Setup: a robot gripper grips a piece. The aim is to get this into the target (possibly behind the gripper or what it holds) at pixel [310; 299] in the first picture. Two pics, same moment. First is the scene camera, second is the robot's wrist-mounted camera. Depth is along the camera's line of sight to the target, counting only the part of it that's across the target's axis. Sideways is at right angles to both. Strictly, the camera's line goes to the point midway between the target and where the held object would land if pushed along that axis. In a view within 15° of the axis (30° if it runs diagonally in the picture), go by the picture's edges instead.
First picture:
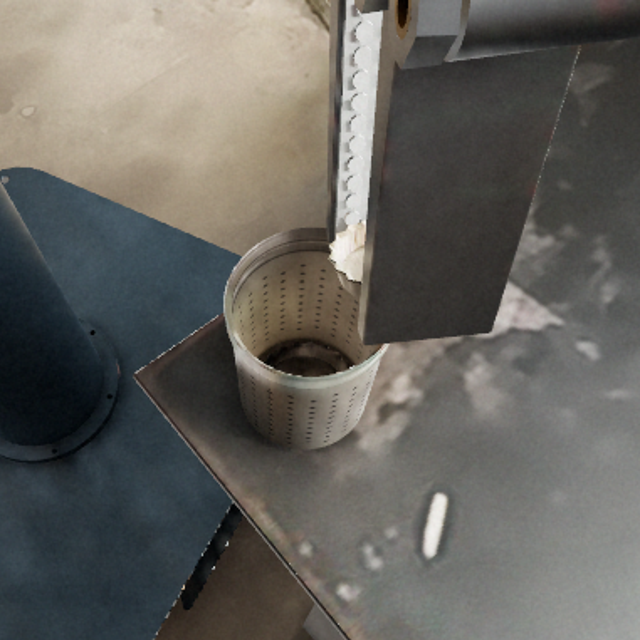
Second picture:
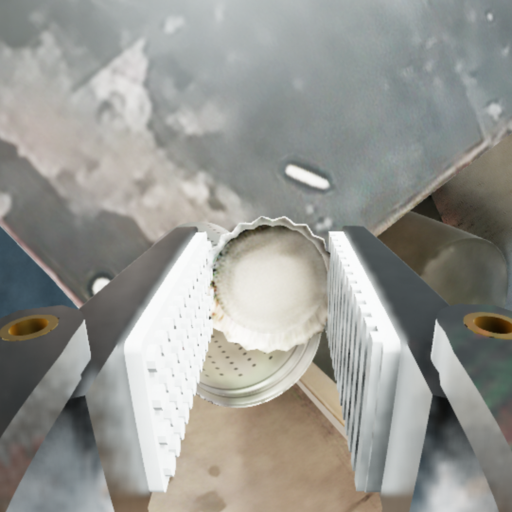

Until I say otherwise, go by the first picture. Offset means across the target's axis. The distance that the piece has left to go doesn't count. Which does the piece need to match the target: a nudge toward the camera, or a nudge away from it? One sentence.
It needs a nudge toward the camera.
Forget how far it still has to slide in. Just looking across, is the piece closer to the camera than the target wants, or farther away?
farther away
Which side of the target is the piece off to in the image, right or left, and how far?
Right, 17.3 mm
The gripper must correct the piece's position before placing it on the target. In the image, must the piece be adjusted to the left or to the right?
To the left
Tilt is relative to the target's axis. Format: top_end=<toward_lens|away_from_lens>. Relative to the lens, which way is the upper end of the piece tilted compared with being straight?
top_end=away_from_lens
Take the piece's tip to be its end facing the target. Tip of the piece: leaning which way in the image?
Right
